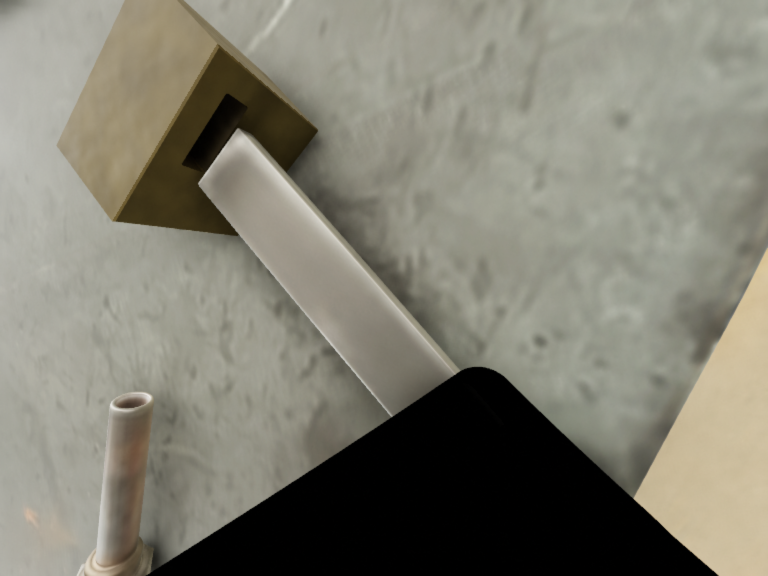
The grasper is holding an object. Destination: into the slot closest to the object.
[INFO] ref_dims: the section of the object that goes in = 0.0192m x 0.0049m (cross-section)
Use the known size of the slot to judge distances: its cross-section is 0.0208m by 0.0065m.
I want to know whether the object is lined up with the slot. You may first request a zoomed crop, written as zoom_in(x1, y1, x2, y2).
zoom_in(120, 0, 460, 340)
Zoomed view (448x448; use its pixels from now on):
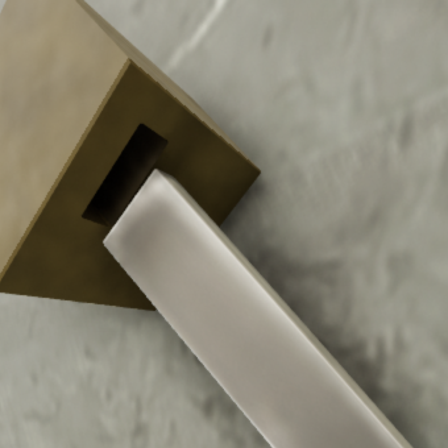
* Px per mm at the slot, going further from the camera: 4.9
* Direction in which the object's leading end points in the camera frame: [-0.66, -0.75, 0.05]
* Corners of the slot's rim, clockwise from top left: [140, 122], [169, 141], [111, 227], [80, 217]
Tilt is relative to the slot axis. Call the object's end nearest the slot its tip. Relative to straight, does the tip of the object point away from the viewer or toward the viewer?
toward
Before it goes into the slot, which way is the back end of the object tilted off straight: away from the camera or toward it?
The back end is tilted 6° away from the camera.
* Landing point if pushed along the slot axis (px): [130, 201]
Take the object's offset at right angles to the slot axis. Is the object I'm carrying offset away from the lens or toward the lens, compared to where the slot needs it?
It's offset away from the lens.
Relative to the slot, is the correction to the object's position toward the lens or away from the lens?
Toward the lens
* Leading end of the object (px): [136, 208]
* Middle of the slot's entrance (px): [124, 179]
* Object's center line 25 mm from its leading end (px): [217, 302]
